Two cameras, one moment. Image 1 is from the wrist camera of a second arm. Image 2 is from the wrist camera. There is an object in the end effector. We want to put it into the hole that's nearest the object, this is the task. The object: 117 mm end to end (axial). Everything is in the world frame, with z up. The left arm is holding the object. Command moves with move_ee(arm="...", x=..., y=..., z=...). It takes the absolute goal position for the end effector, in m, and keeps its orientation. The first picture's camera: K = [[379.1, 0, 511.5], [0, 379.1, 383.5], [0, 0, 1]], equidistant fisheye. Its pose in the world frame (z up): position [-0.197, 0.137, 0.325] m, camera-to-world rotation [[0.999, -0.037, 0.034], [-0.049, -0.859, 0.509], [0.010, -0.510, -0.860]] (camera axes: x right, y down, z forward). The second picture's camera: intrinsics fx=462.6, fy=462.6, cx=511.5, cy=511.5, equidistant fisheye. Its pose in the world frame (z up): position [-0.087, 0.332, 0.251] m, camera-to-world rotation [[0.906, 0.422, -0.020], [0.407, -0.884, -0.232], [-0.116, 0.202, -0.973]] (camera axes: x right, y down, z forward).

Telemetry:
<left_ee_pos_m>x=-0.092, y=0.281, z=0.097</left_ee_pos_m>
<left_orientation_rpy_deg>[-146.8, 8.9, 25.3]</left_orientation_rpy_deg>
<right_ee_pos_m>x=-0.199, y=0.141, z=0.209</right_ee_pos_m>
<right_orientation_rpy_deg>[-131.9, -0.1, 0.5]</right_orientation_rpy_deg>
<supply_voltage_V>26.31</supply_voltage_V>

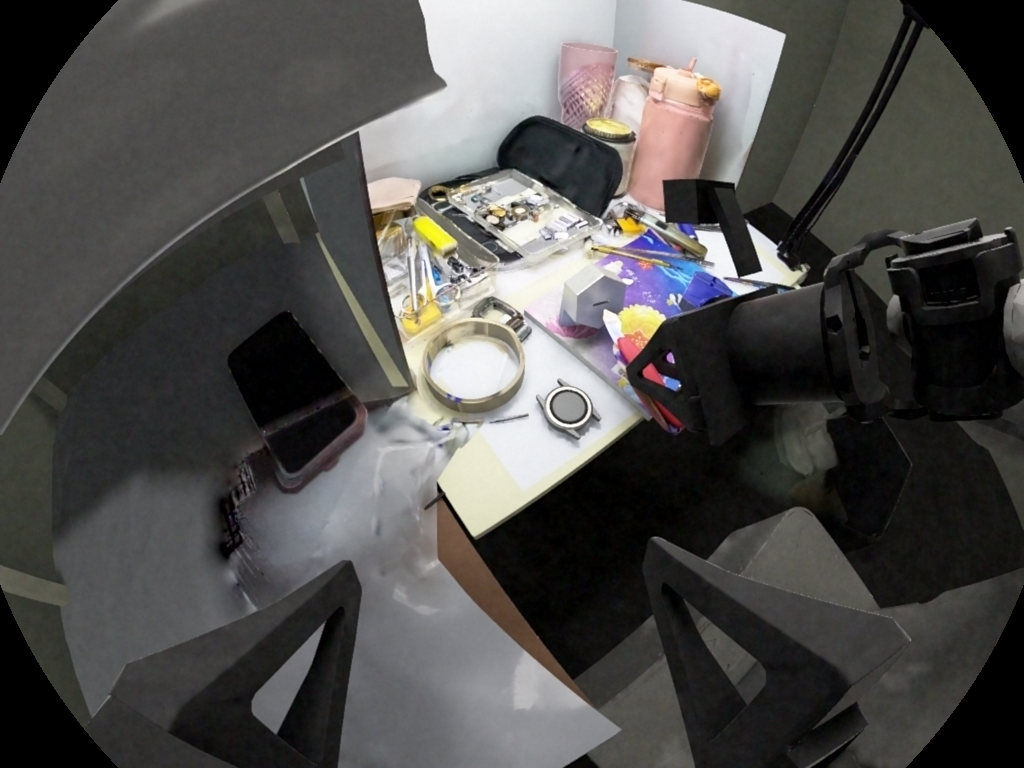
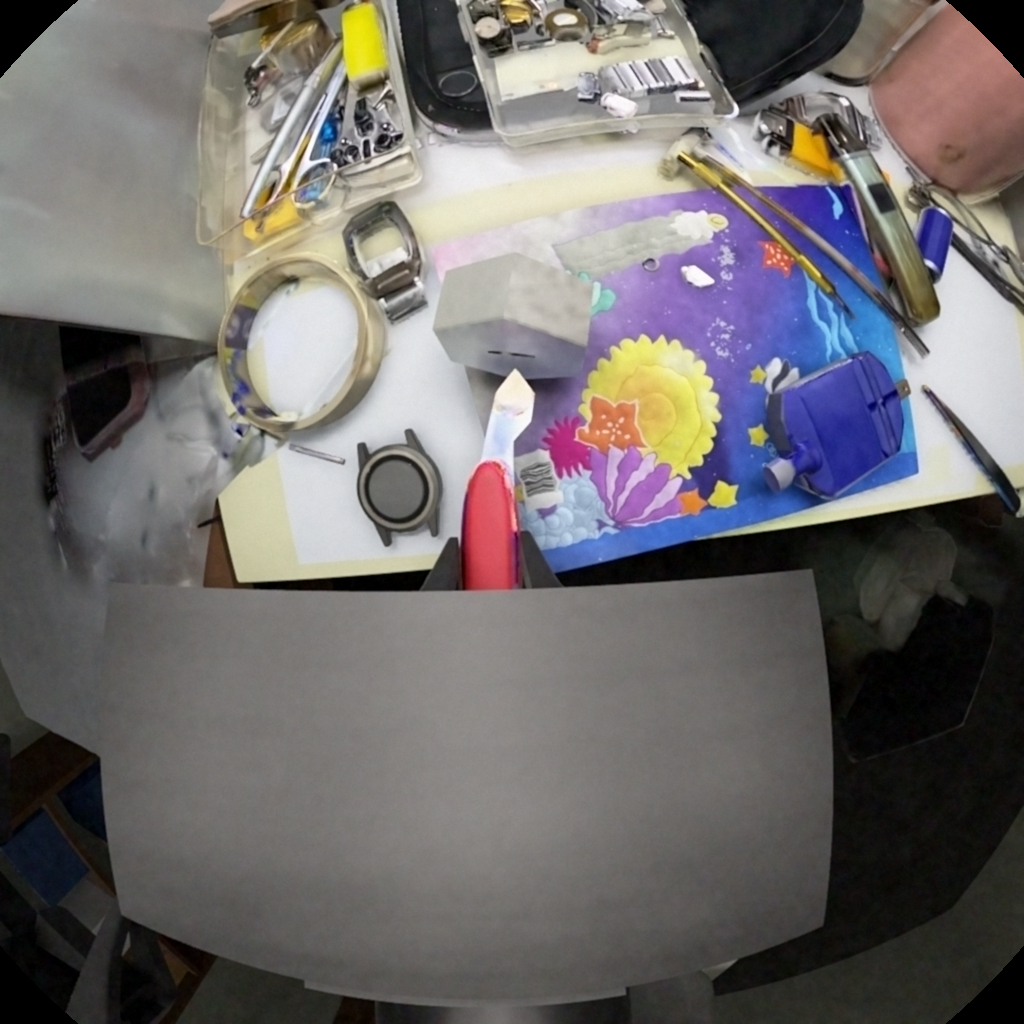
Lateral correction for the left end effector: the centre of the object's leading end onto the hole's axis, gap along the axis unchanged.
move_ee(arm="left", x=-0.094, y=0.282, z=0.102)
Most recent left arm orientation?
[-146.8, 8.9, 25.3]
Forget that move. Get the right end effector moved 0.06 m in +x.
move_ee(arm="right", x=-0.139, y=0.141, z=0.209)
